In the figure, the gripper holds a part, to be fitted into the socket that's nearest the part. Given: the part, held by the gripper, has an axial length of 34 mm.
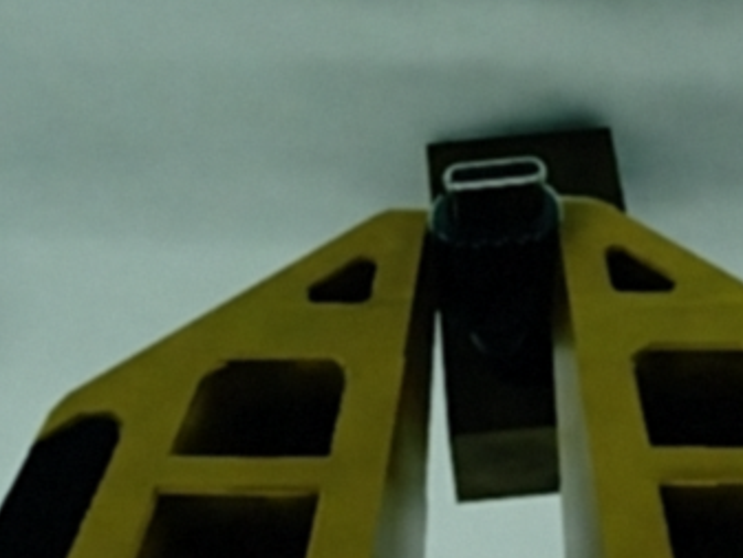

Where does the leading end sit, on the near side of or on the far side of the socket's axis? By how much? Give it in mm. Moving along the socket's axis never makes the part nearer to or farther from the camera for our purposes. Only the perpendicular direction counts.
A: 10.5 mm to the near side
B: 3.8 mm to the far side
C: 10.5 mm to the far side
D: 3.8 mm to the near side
D

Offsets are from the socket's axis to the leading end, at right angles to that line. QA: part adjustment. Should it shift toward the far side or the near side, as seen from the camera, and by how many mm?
Far side, 3.8 mm

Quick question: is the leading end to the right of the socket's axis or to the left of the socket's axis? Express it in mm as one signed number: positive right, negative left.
-5.5

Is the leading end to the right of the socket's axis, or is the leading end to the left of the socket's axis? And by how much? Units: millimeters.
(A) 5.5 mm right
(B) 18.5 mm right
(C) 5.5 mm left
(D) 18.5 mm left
C

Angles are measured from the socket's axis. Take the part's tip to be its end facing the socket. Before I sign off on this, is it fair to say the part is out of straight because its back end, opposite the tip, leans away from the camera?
No

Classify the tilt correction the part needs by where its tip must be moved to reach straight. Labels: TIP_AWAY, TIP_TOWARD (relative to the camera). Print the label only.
TIP_TOWARD
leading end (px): (498, 336)
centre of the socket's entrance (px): (548, 351)
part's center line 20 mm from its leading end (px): (496, 250)
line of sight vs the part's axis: 22.2 deg
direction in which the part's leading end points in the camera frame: [0.03, 0.60, 0.80]
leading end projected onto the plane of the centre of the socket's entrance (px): (500, 382)
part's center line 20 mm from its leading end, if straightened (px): (496, 244)
